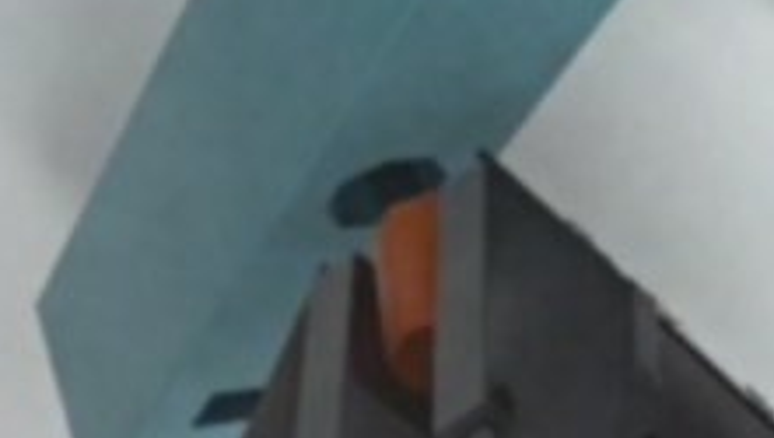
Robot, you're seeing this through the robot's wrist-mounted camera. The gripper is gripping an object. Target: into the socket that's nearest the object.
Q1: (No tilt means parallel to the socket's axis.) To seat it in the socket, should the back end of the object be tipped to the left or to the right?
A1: right
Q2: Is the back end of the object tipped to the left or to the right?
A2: left
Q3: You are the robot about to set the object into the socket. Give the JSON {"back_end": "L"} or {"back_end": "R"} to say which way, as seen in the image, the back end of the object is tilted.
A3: {"back_end": "L"}
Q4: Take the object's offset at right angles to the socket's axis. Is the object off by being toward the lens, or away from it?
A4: Toward the lens, 9.5 mm.
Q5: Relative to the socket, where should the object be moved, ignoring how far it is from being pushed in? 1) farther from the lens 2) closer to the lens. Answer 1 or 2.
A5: 1
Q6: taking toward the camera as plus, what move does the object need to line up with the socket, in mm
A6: -9.5 mm
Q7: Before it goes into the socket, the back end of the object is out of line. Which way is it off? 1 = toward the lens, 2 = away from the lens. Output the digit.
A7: 1
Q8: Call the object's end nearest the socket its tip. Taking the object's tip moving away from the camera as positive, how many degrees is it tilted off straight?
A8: 19°
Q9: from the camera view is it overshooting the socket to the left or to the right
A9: to the right
